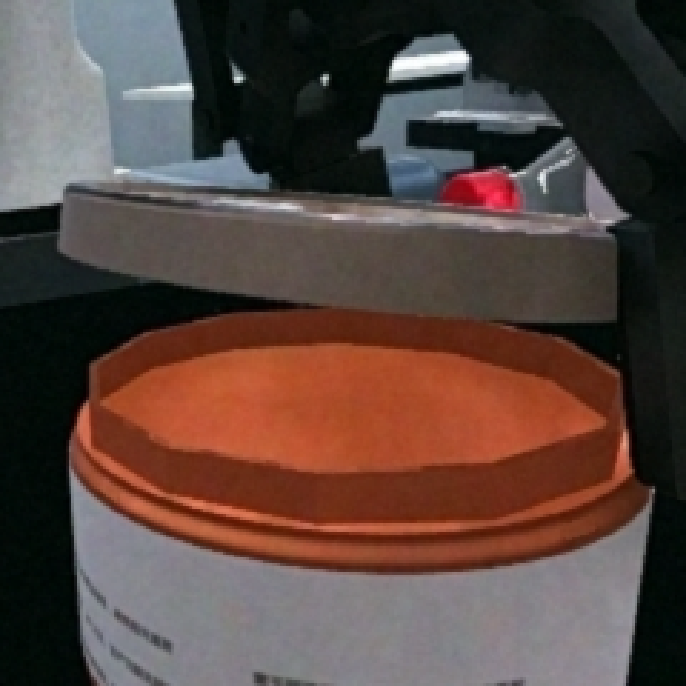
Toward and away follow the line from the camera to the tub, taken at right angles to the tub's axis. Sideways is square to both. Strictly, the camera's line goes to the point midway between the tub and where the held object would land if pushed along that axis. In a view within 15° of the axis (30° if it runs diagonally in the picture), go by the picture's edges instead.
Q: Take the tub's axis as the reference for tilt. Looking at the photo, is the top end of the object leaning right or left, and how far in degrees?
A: Right, 7.7°

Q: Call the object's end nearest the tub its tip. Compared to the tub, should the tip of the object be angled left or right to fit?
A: Right.

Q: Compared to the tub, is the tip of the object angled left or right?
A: Left.

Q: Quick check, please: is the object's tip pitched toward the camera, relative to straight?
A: Yes

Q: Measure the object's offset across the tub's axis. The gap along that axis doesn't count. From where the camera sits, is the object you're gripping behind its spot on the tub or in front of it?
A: Behind

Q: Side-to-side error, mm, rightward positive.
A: -1.4 mm

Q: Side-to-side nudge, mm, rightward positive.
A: 1.4 mm

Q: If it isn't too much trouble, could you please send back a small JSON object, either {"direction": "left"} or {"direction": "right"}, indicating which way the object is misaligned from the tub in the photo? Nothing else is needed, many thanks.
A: {"direction": "left"}
